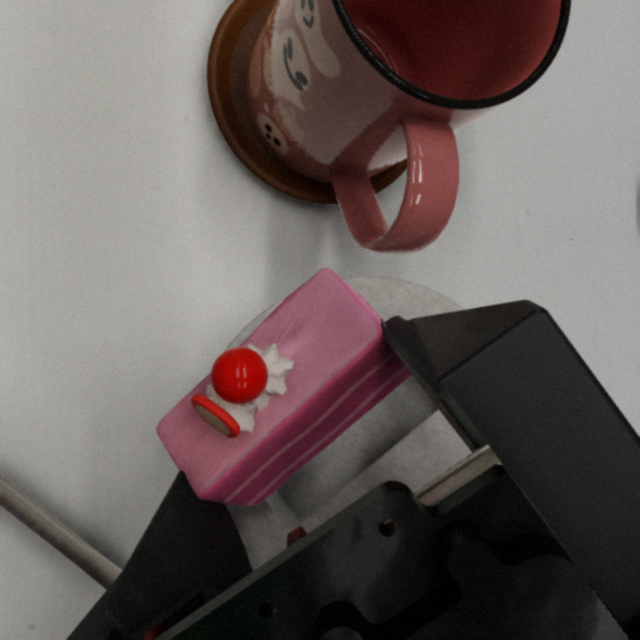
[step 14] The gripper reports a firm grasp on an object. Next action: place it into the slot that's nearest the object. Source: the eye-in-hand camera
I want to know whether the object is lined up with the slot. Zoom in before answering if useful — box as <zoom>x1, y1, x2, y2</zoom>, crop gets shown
<zoom>190, 210, 540, 560</zoom>
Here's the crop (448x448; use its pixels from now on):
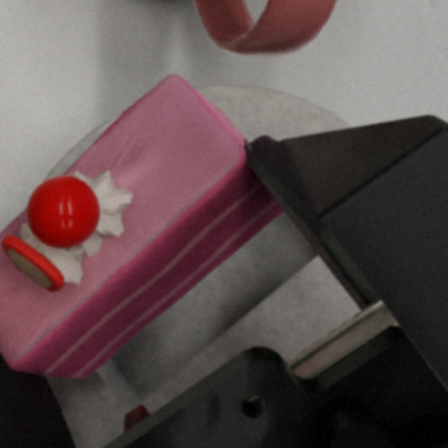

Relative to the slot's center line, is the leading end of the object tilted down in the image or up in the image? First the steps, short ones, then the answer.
Leading end at [153, 249]
30 mm back along its center line: [95, 230]
If it were straight, that would be at [104, 207]
The difference has a component of 20.6 px down in the image
At about 4.58 px/mm, that's 20.6 / 4.58 = 4.5 mm
Its rear end leans asin(4.5 / 30) = 9° that way, so its leading end points up in the image
Final answer: Up

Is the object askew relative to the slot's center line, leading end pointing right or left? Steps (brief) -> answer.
Leading end at [153, 249]
30 mm back along its center line: [95, 230]
If it were straight, that would be at [104, 207]
The difference has a component of 9.4 px left
At about 4.5 px/mm, that's 9.4 / 4.5 = 2.1 mm
Its rear end leans asin(2.1 / 30) = 4° that way, so its leading end points right
Final answer: Right

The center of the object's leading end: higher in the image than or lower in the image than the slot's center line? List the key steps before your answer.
Leading end at [153, 249], slot at [195, 284]
Gap along the axis ≈ 26.2 mm
Pushed straight in, it lands at [186, 278]
Its miss has a component of 7.0 px up in the image
Scale that way ≈ 3.7 px/mm
Offset = 7.0 / 3.7 = 1.9 mm
Final answer: Higher

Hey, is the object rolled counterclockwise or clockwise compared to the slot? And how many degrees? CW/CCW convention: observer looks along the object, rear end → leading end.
2° clockwise
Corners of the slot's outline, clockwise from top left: [66, 328], [260, 160], [336, 239], [128, 420]
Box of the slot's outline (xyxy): [66, 160, 336, 420]
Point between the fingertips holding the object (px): [161, 280]
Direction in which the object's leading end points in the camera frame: [0.38, 0.25, 0.89]
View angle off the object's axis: 25°
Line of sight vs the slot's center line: 22°
